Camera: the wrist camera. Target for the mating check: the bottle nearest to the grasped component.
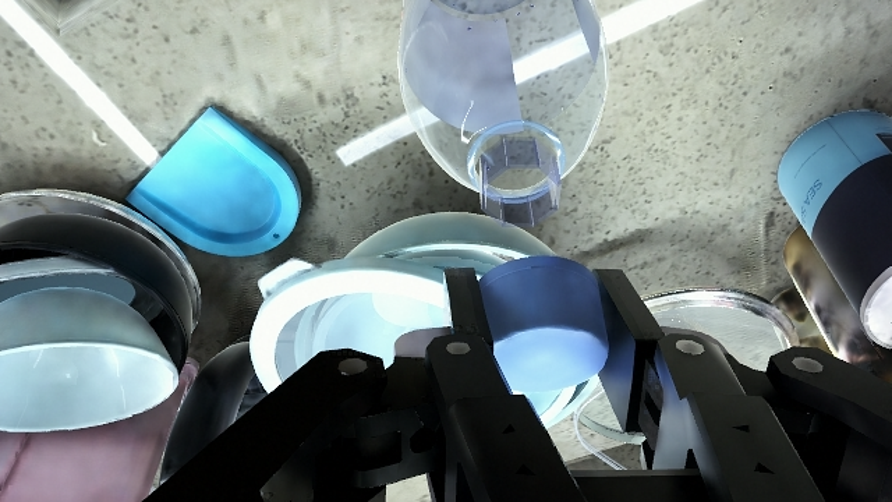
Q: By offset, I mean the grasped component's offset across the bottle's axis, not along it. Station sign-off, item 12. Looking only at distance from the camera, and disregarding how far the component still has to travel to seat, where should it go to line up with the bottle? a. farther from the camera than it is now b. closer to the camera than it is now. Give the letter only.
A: a
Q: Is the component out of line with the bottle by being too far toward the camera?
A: Yes
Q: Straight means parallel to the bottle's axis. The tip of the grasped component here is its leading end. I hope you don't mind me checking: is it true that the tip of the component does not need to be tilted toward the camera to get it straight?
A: Yes
